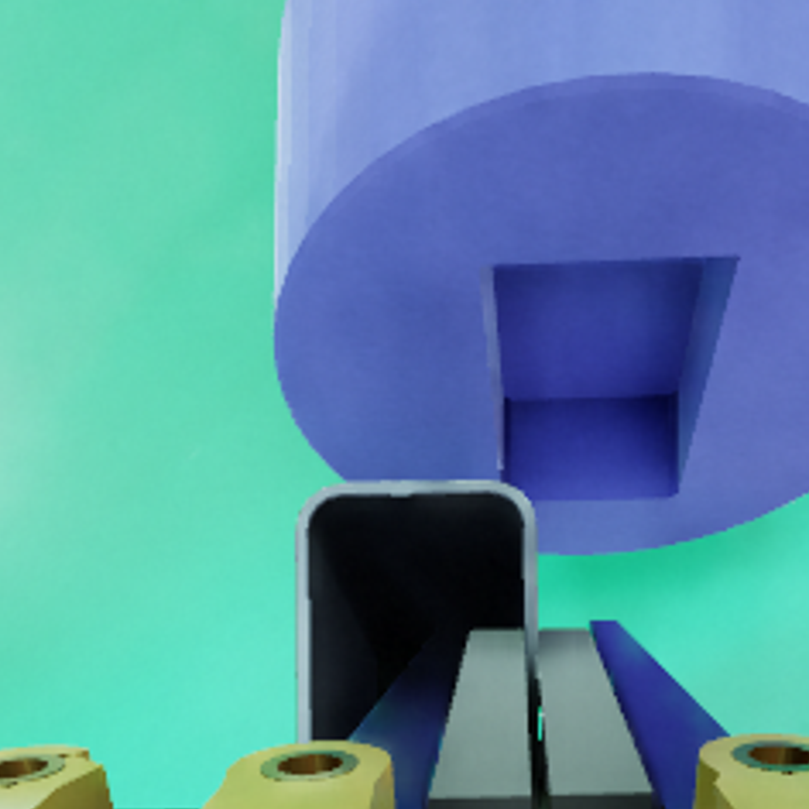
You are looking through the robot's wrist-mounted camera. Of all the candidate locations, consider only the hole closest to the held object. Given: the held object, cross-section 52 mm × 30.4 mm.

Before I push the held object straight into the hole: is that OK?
No. Twist the held object 2° anticlockwise, as seen from its tail end. Move the held object 24.9 mm to the right. Then slide it straight in.
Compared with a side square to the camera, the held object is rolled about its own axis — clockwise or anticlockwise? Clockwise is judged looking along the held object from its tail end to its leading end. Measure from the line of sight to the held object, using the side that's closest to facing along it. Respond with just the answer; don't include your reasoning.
anticlockwise
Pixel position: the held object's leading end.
(435, 571)
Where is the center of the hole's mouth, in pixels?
(596, 404)
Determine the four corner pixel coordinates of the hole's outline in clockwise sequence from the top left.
(478, 265), (739, 255), (676, 498), (502, 502)
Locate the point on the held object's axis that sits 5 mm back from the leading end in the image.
(435, 603)
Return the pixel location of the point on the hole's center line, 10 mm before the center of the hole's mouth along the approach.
(596, 466)
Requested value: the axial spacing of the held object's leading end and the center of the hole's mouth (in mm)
27.1 mm
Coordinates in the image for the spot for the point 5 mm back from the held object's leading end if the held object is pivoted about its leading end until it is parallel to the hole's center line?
(435, 603)
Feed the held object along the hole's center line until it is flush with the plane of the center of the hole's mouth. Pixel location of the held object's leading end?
(437, 402)
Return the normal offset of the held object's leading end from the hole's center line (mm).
25.0 mm
